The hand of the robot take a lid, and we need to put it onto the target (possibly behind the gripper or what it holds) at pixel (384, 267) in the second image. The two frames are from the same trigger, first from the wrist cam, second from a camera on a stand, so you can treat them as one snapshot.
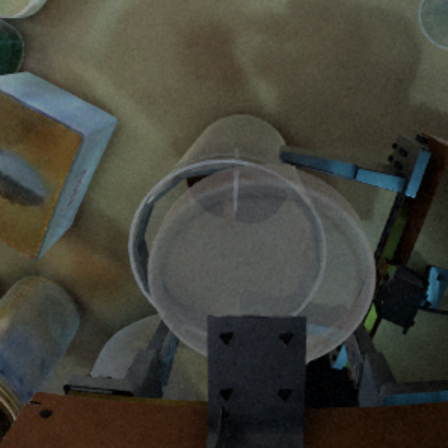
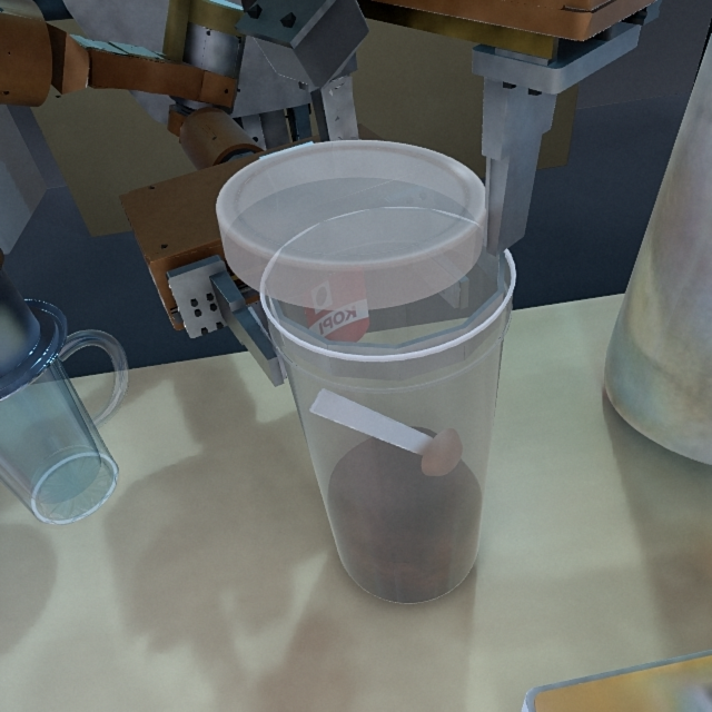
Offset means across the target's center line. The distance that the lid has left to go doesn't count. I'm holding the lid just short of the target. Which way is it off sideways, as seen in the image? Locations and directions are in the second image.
Left.

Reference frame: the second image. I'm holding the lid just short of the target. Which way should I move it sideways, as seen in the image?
Right.

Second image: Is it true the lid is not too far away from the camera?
No

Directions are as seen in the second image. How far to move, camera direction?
12.9 mm toward the camera.

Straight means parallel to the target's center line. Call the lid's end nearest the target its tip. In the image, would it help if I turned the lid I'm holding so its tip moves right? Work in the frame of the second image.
Yes

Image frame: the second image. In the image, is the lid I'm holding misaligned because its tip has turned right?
No
